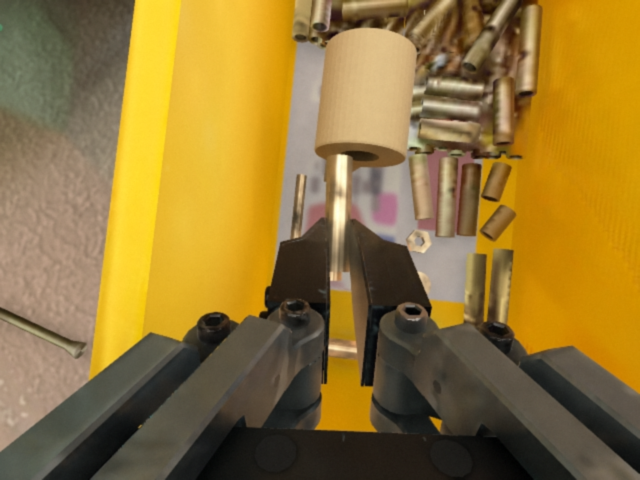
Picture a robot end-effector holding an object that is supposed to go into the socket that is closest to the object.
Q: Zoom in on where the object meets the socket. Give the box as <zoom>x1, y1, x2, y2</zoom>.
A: <zoom>280, 120, 420, 260</zoom>
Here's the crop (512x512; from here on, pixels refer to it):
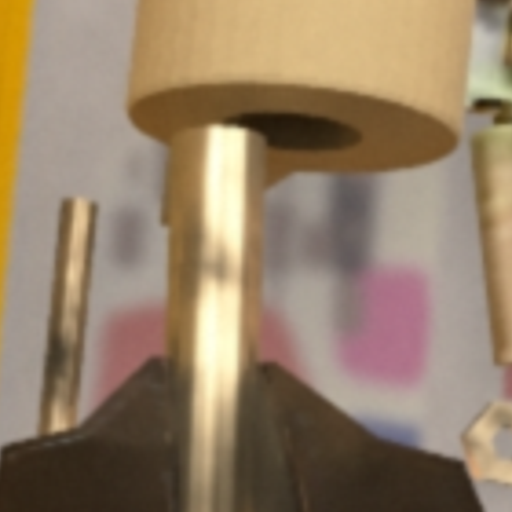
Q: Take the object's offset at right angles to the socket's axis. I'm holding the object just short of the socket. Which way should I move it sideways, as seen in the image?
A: Right.
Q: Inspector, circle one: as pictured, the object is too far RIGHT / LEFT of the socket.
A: Left
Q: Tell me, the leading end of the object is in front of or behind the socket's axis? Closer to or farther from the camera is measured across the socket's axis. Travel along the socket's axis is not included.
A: In front
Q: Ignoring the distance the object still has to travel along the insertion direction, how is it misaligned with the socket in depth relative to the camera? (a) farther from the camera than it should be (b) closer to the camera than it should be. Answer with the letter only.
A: b
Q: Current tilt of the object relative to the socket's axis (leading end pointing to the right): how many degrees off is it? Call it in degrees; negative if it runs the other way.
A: -4.6
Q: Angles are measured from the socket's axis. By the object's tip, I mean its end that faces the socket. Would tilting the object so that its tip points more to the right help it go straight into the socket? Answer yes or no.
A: yes
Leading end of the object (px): (218, 139)
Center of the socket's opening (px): (291, 132)
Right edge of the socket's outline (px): (363, 139)
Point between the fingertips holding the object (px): (209, 381)
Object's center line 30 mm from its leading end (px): (209, 475)
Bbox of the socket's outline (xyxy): [219, 112, 363, 151]
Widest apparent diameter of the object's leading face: 94 px
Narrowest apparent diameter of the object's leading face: 25 px
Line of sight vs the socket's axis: 75.2 degrees
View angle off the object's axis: 74.9 degrees
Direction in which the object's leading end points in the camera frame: [0.03, -1.00, 0.06]
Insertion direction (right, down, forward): [0.11, -0.99, 0.05]
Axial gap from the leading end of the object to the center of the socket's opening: 2 mm
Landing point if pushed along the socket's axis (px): (221, 112)
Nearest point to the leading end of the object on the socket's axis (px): (288, 158)
